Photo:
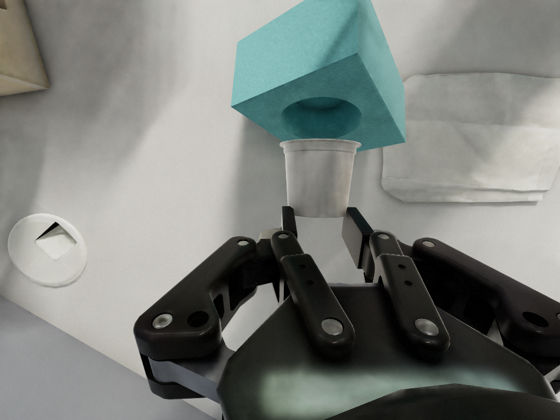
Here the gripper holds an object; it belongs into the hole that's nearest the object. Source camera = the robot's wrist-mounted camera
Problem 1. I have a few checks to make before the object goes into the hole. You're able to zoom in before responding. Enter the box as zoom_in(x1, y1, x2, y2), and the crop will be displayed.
zoom_in(210, 40, 430, 260)
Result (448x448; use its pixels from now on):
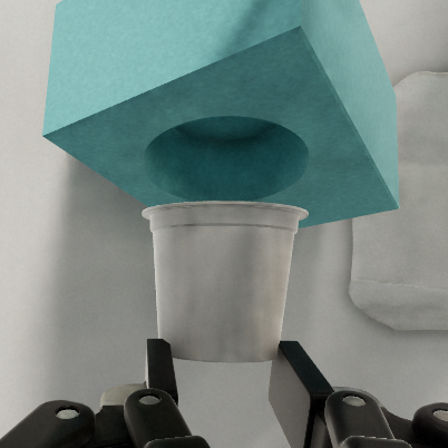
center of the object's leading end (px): (223, 213)
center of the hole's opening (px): (223, 166)
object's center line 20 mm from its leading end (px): (220, 279)
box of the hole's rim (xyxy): [142, 116, 309, 203]
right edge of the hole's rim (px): (308, 165)
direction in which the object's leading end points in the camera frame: [0.02, -0.99, -0.11]
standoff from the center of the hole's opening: 19.9 mm
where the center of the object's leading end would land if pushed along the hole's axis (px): (225, 155)
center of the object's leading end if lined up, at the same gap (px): (221, 223)
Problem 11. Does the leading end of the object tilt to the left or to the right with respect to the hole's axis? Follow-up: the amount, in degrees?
0°
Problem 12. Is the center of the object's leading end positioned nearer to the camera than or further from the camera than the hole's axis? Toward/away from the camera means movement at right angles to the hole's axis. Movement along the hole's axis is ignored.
nearer
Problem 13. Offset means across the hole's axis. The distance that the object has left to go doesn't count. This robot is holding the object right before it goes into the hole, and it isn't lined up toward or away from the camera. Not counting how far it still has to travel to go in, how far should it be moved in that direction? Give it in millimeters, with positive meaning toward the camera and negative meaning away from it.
-6.8 mm
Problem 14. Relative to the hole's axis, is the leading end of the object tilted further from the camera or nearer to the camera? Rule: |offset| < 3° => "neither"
nearer
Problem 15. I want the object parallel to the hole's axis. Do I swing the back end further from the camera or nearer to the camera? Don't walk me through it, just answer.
nearer
